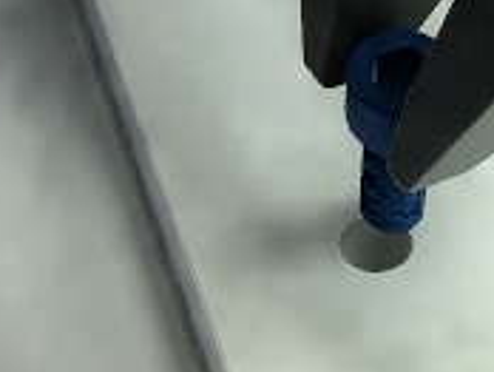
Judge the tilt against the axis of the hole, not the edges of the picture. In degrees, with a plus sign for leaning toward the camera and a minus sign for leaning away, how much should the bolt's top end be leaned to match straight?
-10°
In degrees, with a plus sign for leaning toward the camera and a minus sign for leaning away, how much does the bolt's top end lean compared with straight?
+10°
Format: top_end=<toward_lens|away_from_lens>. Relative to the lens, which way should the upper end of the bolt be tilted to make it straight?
top_end=away_from_lens
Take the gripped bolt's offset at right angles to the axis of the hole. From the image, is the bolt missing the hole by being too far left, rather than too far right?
No
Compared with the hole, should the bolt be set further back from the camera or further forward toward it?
Further forward
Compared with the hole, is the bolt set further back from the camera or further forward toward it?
Further back
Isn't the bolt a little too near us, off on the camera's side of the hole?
No
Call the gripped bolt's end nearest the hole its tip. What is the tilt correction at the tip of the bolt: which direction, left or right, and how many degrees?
Right, 3°
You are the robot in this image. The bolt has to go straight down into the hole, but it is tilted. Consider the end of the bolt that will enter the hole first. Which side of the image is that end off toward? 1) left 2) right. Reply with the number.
1
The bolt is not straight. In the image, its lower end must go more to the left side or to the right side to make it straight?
right
